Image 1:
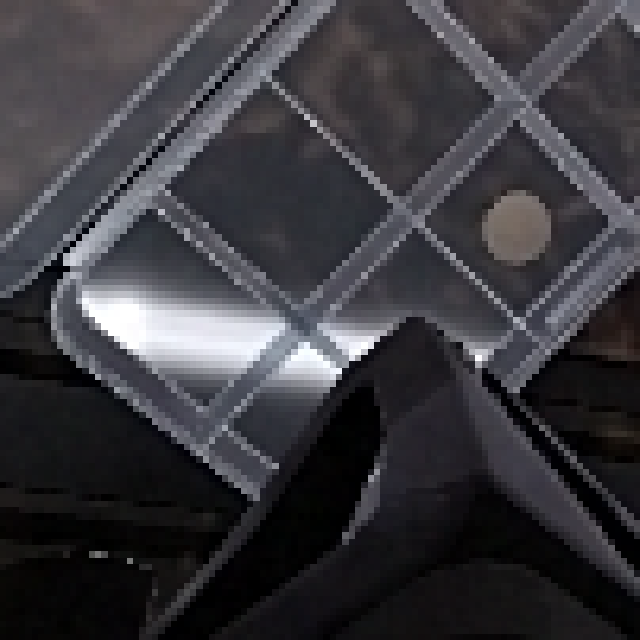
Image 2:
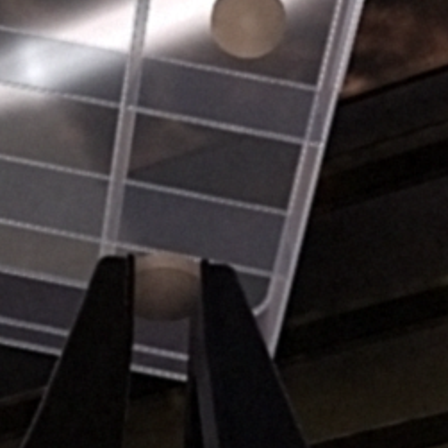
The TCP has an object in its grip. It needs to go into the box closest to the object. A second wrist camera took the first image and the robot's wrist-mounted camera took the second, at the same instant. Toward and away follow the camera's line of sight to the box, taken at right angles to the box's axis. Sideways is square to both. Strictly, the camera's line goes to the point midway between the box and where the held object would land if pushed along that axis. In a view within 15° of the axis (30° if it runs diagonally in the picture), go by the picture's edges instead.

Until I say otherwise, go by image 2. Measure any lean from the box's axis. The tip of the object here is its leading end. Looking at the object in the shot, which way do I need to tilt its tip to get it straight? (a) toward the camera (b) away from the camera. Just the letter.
b

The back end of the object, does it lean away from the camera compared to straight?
Yes

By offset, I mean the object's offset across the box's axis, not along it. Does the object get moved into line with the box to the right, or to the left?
right

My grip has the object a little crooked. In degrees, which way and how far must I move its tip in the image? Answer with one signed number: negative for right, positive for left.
-9.7°
